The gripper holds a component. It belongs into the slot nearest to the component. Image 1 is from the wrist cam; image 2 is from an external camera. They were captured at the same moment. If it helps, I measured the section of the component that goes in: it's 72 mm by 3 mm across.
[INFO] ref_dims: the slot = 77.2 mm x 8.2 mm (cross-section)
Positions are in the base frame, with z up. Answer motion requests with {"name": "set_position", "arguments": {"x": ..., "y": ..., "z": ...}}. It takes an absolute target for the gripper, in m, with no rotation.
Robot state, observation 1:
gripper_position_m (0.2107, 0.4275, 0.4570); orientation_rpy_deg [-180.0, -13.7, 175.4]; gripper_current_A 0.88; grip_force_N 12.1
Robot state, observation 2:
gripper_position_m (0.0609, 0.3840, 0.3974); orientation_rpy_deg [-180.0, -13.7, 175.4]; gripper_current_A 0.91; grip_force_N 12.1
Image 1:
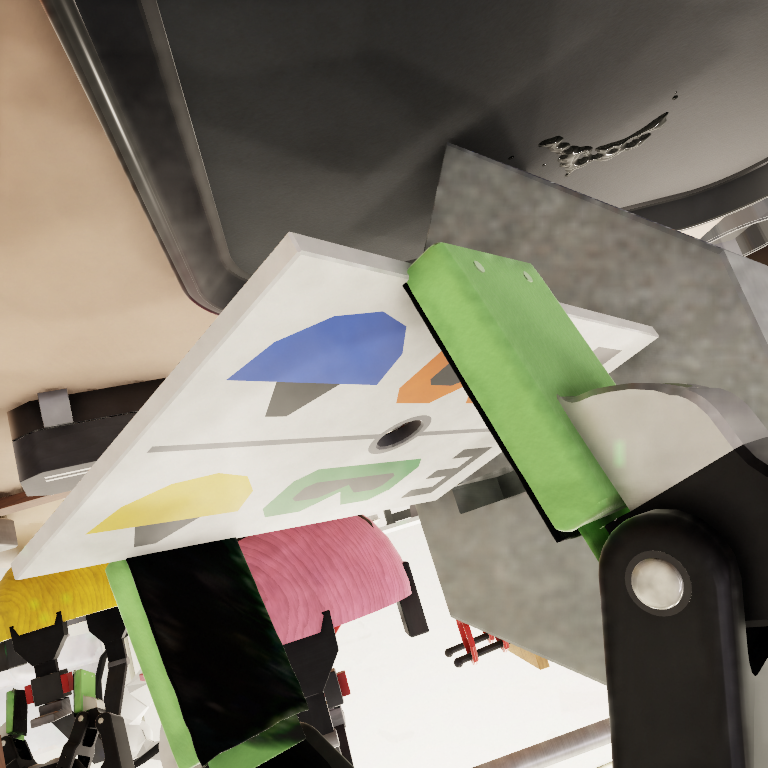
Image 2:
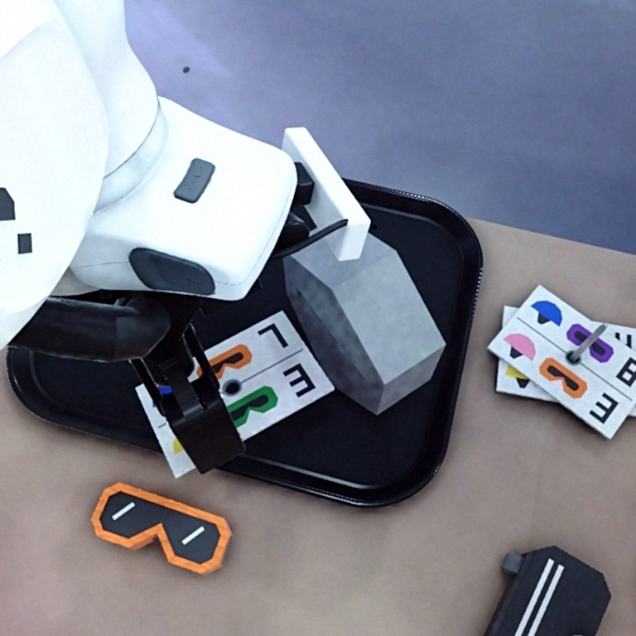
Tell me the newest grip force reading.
12.1 N
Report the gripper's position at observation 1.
(0.2107, 0.4275, 0.4570)
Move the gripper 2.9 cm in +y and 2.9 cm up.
{"name": "set_position", "arguments": {"x": 0.0609, "y": 0.4130, "z": 0.4264}}
